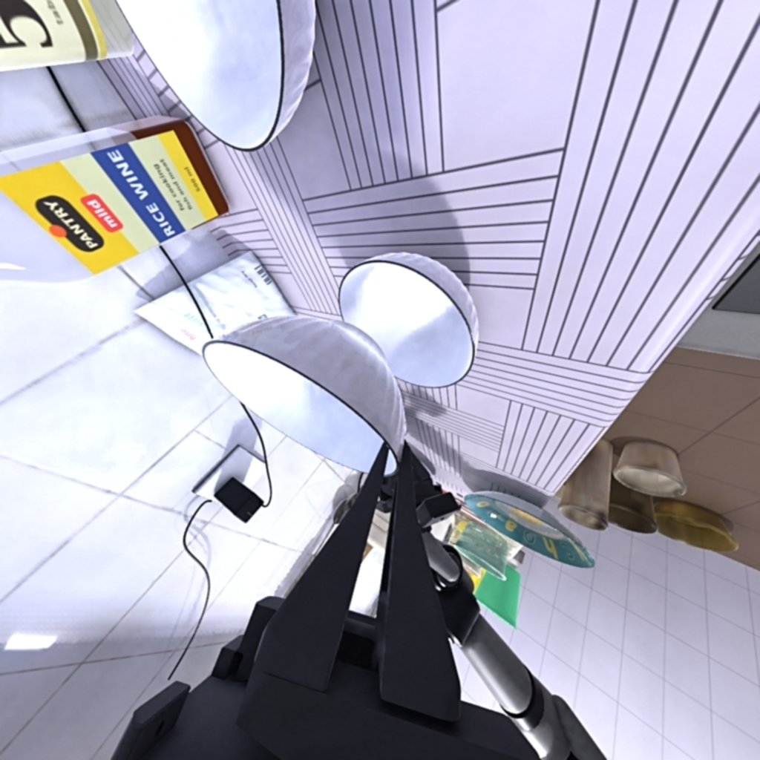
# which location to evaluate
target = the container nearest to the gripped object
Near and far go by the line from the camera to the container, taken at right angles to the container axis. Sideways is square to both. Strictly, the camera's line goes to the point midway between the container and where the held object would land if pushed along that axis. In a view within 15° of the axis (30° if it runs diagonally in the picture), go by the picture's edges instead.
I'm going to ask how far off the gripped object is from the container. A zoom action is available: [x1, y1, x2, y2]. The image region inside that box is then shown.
[190, 130, 610, 550]
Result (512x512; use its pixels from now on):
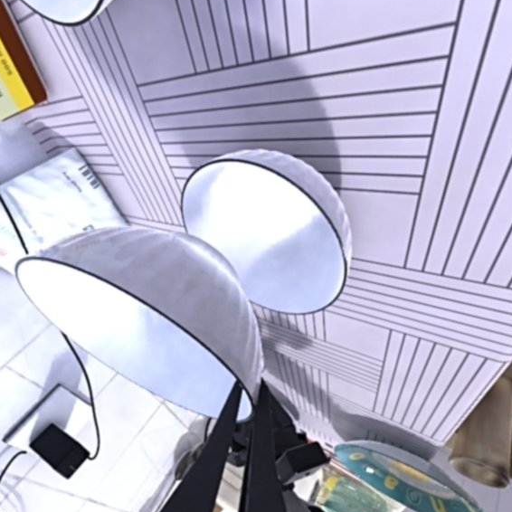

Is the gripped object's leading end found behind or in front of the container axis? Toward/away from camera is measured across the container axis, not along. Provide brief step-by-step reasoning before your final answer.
Leading end at [195, 272], container at [254, 251]
Gap along the axis ≈ 40.8 mm
Pushed straight in, it lands at [236, 228]
Its miss has a component of 5.0 px toward the viewer
Scale that way ≈ 1.01 px/mm
Offset = 5.0 / 1.01 = 5.0 mm
Answer: in front

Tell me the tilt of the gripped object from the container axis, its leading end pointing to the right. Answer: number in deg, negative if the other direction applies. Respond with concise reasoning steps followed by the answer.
Leading end at [195, 272]
50 mm back along its center line: [142, 346]
If it were straight, that would be at [131, 342]
The difference has a component of 11.4 px to the right
At about 2.18 px/mm, that's 11.4 / 2.18 = 5.2 mm
Its rear end leans asin(5.2 / 50) = 6° that way, so its leading end points to the left
Answer: -6

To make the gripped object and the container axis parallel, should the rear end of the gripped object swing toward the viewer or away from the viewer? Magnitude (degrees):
away, 6 degrees

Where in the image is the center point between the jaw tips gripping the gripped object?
[251, 384]

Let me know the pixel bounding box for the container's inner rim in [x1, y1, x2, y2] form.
[182, 162, 343, 313]

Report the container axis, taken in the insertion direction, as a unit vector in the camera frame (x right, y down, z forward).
[0.55, -0.71, 0.45]

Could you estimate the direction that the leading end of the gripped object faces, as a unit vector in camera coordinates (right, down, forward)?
[0.43, -0.74, 0.52]

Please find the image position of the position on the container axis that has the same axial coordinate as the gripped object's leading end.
[217, 296]
